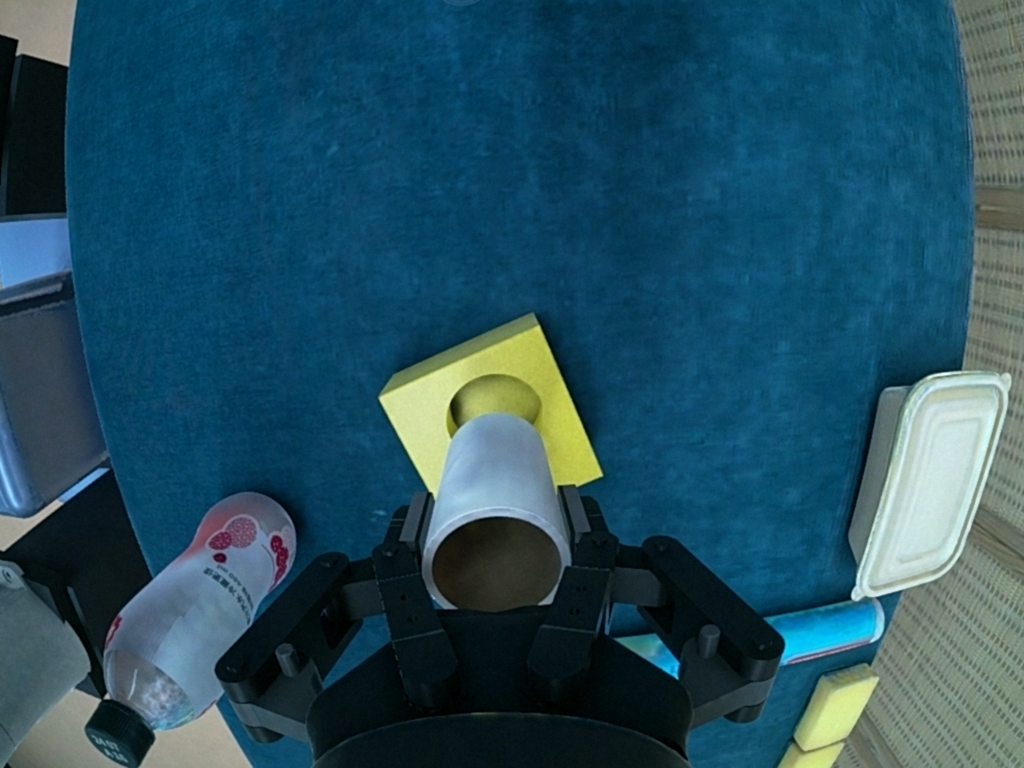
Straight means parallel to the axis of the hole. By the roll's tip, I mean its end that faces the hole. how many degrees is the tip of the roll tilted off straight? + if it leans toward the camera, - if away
-2°
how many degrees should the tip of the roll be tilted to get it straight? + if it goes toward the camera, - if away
+2°
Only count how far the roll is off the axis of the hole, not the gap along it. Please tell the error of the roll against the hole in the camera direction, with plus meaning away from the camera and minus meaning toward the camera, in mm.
+8.6 mm
